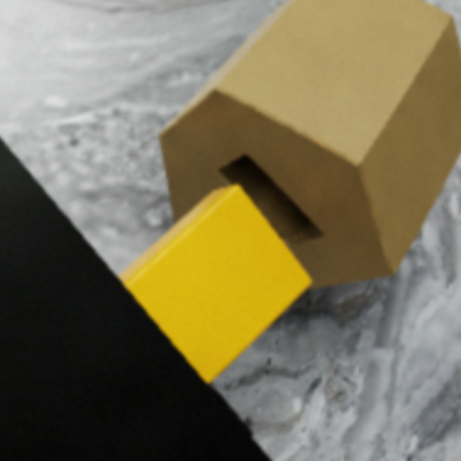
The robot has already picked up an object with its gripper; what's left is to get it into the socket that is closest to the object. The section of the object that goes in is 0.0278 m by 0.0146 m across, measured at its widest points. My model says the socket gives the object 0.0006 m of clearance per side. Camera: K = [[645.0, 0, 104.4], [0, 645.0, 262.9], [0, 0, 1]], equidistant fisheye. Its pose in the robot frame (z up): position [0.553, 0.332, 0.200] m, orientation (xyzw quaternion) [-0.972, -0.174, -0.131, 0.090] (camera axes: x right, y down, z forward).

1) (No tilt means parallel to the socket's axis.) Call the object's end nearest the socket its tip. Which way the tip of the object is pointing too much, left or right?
It points too much to the right.
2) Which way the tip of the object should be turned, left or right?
It should be turned to the left.
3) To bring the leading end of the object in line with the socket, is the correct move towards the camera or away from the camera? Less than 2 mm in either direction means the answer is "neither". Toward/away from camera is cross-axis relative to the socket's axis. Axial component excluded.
away
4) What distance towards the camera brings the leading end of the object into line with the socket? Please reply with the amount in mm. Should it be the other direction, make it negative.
-16.2
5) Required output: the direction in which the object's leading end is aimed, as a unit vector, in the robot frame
[0.46, 0.87, 0.16]
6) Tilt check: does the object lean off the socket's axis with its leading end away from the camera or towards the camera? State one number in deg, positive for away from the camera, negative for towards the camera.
-7
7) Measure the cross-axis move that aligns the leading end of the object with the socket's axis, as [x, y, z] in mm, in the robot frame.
[1.5, -0.6, -16.5]
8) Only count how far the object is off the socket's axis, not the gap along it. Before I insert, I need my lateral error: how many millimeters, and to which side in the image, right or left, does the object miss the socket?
3.3 mm, right
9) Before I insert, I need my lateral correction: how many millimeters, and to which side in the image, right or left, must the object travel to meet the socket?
3.3 mm, left
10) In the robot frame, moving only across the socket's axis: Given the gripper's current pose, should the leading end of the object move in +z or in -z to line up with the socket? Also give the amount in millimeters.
-z, 16.5 mm
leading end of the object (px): (263, 234)
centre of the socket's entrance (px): (270, 201)
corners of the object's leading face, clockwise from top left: (213, 189), (238, 181), (315, 282), (285, 280)
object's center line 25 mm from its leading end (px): (183, 310)
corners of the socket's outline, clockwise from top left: (217, 170), (246, 153), (325, 235), (291, 245)
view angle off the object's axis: 70°
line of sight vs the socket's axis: 60°
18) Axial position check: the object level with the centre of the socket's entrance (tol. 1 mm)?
no
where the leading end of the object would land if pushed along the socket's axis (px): (302, 182)
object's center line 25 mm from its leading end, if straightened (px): (198, 320)
